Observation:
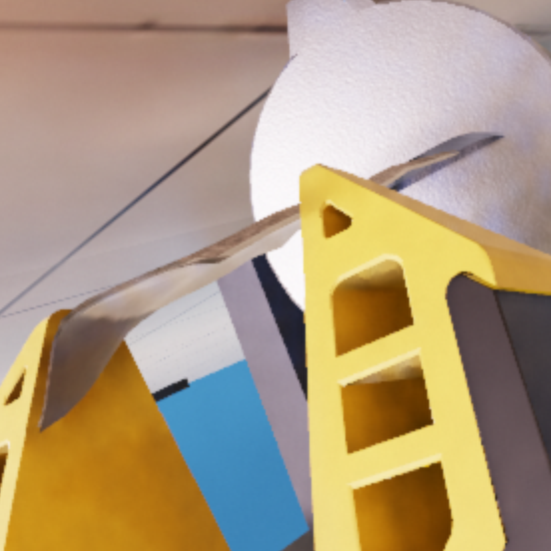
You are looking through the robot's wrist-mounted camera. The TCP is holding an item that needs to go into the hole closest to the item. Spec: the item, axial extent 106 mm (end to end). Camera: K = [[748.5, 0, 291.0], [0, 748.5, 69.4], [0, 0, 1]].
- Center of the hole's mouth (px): (402, 176)
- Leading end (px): (362, 193)
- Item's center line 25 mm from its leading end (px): (325, 212)
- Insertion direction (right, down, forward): [0.49, 0.11, 0.87]
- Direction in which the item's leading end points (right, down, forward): [0.43, -0.02, 0.90]
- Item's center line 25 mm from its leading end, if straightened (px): (318, 197)
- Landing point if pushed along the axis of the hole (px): (375, 192)
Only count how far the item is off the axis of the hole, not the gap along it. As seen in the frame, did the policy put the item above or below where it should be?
Below
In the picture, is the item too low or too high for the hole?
It's too low in the picture.
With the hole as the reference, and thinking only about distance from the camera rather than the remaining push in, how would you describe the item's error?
Further from the camera than the target
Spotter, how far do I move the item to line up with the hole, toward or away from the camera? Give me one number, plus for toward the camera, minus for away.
+8.0 mm
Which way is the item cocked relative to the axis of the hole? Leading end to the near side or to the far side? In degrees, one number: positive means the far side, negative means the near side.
3
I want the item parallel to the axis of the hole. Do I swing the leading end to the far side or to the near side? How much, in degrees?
3 degrees to the near side
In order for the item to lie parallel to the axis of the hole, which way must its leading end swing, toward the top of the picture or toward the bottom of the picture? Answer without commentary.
Down
